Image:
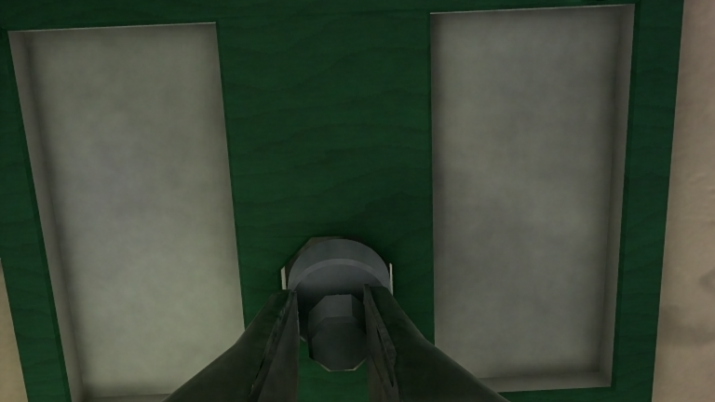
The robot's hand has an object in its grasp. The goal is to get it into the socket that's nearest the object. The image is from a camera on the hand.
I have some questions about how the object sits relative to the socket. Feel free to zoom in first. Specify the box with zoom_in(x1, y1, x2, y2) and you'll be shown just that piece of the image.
zoom_in(210, 130, 460, 380)
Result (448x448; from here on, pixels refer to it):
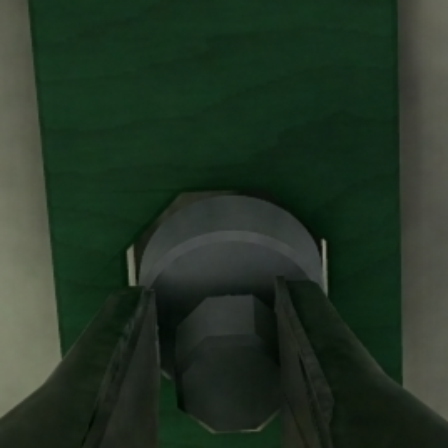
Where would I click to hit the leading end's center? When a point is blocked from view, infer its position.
(231, 274)
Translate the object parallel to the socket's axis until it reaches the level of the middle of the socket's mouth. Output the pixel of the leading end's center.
(231, 267)
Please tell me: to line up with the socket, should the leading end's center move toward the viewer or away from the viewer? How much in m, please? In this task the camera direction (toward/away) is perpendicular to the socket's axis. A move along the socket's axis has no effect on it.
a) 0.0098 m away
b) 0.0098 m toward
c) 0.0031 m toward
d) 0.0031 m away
d
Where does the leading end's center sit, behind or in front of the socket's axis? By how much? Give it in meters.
0.0031 m in front
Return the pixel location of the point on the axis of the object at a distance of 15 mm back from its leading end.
(232, 331)
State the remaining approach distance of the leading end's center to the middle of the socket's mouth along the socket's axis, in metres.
0.0029 m
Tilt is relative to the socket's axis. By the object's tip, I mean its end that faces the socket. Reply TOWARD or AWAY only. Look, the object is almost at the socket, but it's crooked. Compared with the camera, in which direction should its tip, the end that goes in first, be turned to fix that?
AWAY
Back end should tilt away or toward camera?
toward
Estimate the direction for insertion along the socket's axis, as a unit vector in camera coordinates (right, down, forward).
[-0.02, -0.24, 0.97]
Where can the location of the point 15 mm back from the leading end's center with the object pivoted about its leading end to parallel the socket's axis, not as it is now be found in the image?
(230, 317)
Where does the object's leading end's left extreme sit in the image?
(140, 273)
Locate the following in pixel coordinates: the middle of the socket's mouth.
(228, 287)
